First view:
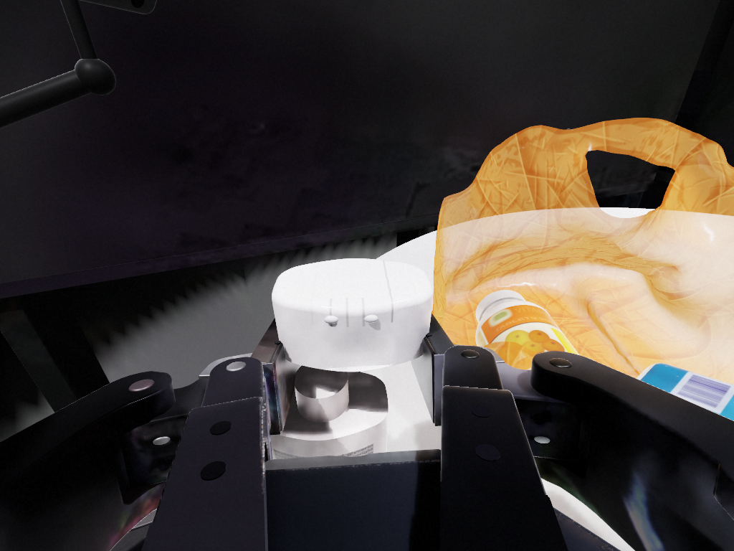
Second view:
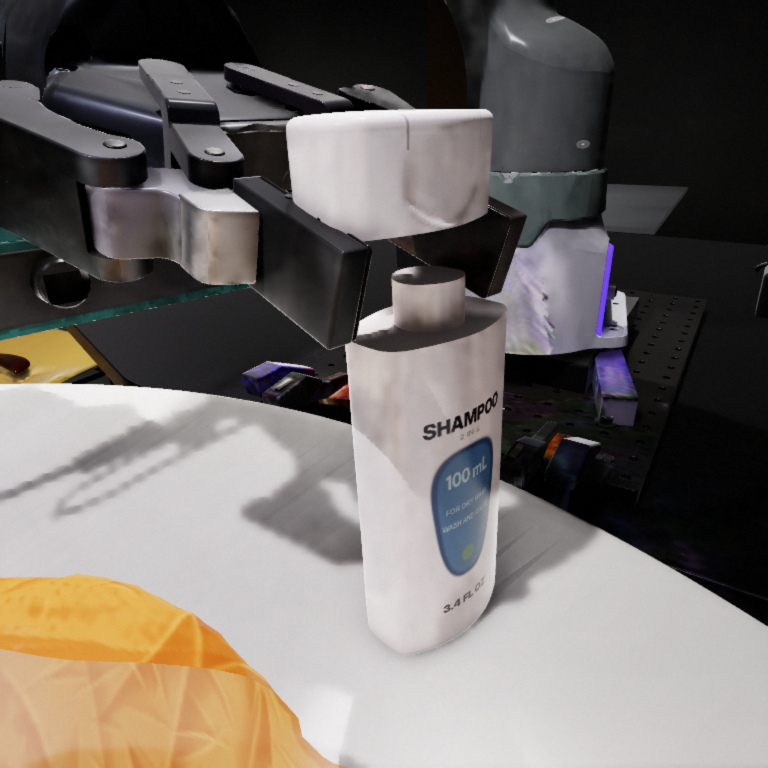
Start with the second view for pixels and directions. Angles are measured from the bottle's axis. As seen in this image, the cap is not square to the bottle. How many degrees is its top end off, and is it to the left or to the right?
2 degrees, to the right

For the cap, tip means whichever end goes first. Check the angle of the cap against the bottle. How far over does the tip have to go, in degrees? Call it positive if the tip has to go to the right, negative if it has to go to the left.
+2°

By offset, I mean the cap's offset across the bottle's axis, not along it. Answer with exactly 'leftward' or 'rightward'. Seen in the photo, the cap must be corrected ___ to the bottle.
rightward

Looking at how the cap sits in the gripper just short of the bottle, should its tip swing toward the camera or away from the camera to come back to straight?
Its tip should swing 2° toward the camera.

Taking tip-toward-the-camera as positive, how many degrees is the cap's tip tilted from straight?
-2 degrees

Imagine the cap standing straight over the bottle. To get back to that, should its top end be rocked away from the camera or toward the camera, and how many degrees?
Away from the camera, 2 degrees.

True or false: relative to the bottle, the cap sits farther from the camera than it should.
False

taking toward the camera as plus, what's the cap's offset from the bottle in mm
+10 mm

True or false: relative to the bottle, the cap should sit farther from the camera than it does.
True
